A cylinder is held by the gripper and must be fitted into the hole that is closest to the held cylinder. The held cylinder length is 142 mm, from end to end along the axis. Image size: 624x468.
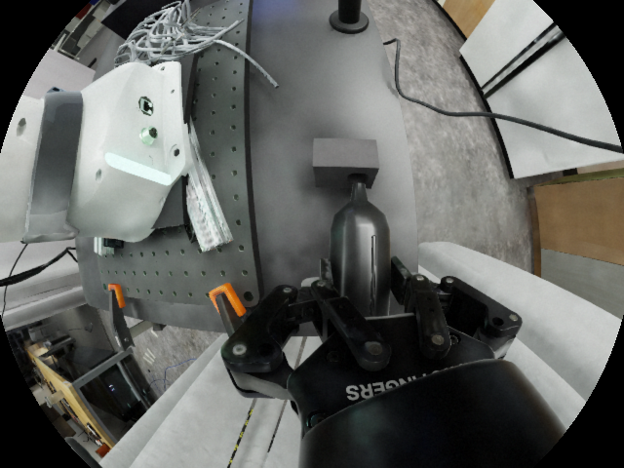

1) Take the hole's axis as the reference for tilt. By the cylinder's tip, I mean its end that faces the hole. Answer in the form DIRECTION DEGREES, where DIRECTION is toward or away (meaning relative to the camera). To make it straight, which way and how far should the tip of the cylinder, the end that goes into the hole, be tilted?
away 8.5
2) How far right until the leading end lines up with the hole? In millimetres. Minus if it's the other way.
-0.3
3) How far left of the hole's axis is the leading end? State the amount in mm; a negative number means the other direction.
-0.3
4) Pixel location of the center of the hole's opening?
(358, 178)
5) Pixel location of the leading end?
(358, 184)
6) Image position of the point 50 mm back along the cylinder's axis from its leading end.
(359, 248)
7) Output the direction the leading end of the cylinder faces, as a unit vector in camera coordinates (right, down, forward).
[0.02, -1.00, 0.09]
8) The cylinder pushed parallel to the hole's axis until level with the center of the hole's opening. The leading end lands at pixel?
(358, 178)
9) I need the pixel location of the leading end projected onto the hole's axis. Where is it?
(358, 184)
